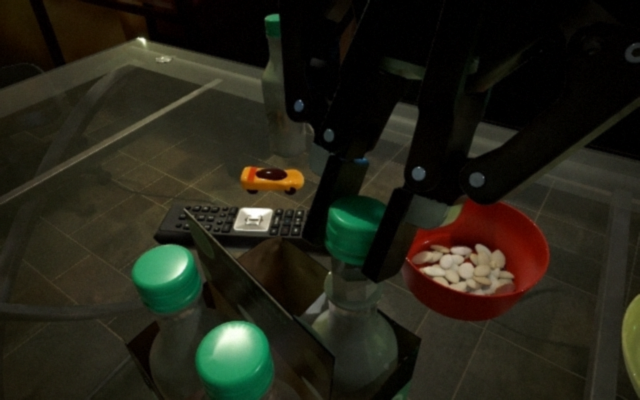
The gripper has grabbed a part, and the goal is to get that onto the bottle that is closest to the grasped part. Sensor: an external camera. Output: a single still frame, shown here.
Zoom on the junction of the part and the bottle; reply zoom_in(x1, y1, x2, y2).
zoom_in(300, 160, 410, 270)
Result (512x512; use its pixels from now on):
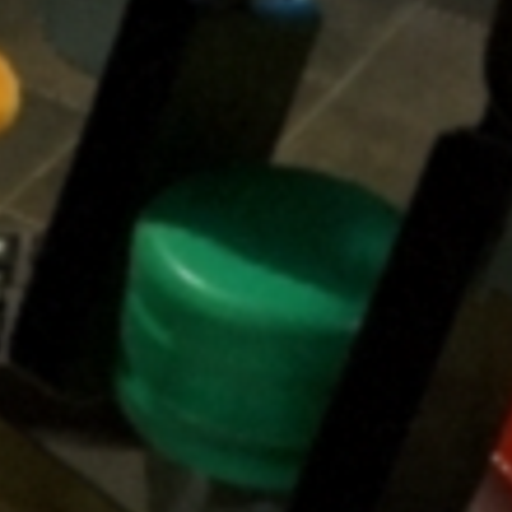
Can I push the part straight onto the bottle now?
Not yet. Swing the part's top 7.0 deg left and 8.9 deg closer to the camera, pivoting on its leading end. Then push it straight on.
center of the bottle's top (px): (253, 480)
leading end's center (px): (259, 394)
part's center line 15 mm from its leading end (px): (286, 252)
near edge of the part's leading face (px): (259, 491)
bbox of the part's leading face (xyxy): [113, 307, 407, 493]
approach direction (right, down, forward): [0.03, 0.77, 0.64]
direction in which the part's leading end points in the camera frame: [-0.11, 0.84, 0.52]
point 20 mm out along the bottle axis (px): (258, 323)
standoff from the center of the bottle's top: 11.6 mm
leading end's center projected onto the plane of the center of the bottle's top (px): (256, 482)
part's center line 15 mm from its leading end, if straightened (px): (264, 268)
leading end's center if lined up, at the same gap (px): (256, 392)
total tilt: 11.3 deg
